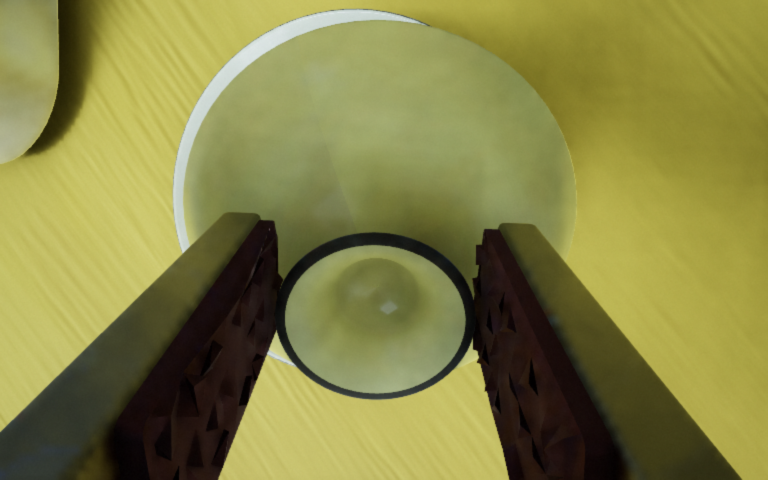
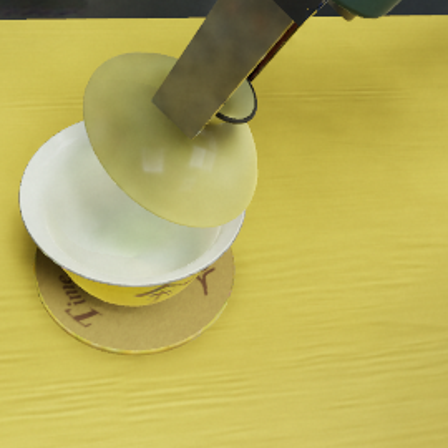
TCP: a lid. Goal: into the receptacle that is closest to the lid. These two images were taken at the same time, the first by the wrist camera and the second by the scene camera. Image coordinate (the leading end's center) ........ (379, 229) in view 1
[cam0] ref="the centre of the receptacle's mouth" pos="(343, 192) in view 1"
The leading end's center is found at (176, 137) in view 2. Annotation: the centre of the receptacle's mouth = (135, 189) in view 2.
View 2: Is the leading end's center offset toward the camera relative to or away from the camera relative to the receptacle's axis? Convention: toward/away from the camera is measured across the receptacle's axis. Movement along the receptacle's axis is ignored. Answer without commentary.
away
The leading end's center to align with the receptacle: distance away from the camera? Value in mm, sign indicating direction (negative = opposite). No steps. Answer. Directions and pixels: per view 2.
-7
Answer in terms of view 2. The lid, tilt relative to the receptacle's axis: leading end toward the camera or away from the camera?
away
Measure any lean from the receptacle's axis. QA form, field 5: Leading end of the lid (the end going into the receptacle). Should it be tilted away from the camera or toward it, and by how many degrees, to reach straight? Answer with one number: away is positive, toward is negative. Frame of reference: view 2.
-6.9°
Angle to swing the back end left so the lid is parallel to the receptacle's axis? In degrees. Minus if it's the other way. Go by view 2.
26.6
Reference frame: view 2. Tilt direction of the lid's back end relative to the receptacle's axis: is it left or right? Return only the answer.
right
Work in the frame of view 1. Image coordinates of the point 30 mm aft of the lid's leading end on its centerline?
(375, 321)
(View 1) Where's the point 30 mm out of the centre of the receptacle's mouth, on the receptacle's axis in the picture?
(307, 176)
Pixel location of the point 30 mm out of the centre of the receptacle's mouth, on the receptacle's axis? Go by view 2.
(136, 133)
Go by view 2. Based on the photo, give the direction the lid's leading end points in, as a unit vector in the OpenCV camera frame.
[-0.52, 0.39, 0.76]
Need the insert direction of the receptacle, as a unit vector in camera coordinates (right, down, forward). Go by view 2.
[-0.09, 0.57, 0.82]
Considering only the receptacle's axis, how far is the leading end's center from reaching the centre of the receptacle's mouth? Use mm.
23 mm
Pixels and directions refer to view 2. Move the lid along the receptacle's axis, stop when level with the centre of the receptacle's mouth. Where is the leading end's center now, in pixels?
(171, 179)
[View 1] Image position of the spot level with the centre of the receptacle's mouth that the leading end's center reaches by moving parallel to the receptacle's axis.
(393, 231)
